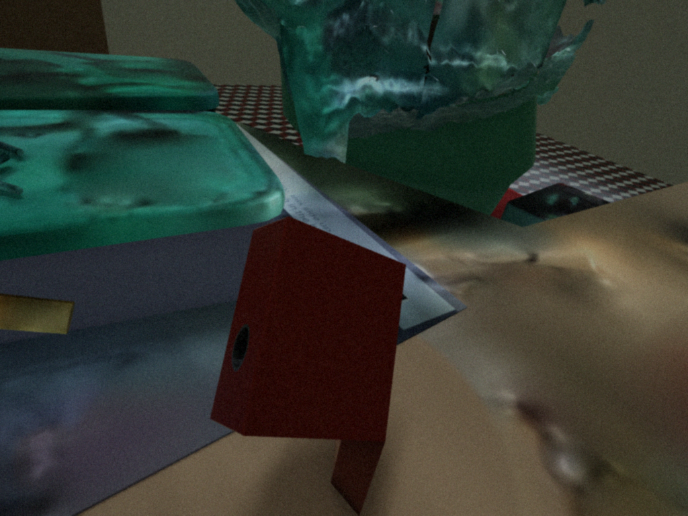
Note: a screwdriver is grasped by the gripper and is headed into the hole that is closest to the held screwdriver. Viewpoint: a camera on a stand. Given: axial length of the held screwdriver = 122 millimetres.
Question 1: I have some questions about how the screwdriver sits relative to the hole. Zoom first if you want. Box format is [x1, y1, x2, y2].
[0, 156, 360, 516]
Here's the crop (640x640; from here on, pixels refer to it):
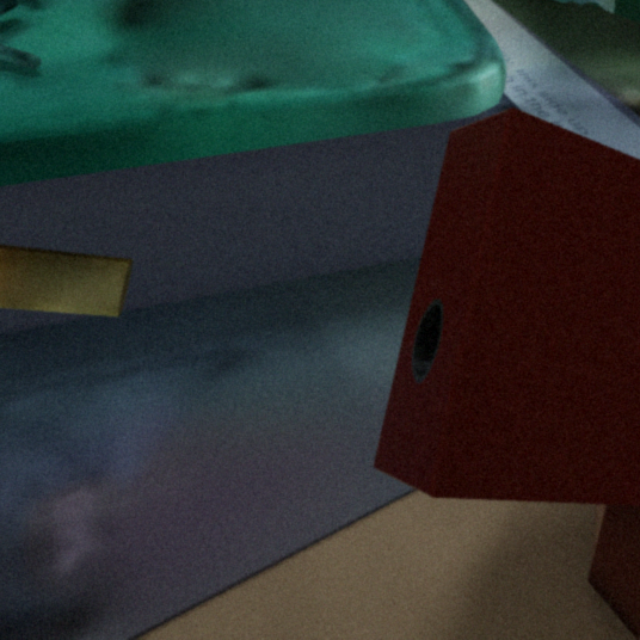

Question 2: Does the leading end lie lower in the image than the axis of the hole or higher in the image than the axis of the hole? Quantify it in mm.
0 mm

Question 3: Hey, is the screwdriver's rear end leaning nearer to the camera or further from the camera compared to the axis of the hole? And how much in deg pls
3° further

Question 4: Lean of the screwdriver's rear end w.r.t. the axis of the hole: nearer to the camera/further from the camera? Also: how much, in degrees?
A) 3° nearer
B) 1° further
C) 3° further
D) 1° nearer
C

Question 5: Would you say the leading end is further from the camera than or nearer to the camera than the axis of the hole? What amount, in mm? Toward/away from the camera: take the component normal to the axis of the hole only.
1 mm further

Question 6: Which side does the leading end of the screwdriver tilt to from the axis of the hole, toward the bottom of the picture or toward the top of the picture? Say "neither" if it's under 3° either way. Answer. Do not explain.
Up
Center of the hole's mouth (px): (427, 340)
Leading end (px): (128, 288)
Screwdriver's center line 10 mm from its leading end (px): (16, 276)
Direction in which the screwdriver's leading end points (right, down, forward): [0.81, 0.20, 0.55]
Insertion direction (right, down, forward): [0.76, 0.29, 0.58]
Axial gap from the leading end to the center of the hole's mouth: 37 mm
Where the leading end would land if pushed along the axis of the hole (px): (425, 340)
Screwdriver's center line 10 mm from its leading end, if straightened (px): (19, 268)
